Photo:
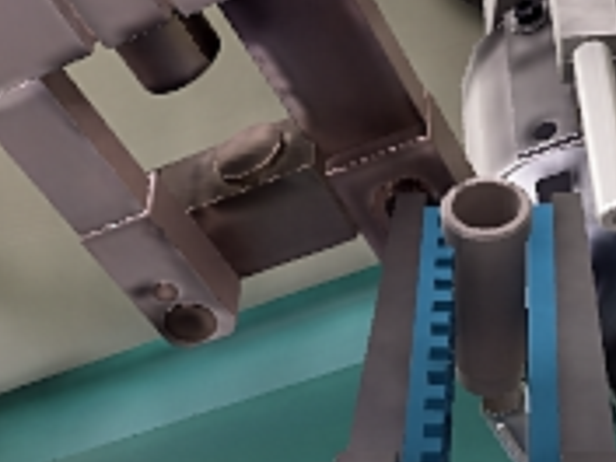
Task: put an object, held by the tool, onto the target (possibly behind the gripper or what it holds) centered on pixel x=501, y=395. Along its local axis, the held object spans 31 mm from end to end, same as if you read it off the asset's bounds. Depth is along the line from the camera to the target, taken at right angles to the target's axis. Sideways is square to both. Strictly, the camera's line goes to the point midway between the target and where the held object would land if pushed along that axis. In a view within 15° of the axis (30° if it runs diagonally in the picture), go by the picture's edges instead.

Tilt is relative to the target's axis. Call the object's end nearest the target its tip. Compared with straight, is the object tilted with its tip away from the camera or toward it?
It's tilted with its tip away from the camera.
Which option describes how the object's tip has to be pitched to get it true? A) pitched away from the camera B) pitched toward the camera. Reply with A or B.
B
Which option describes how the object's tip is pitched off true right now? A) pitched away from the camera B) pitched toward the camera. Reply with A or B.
A
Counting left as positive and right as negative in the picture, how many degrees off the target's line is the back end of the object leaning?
-20°
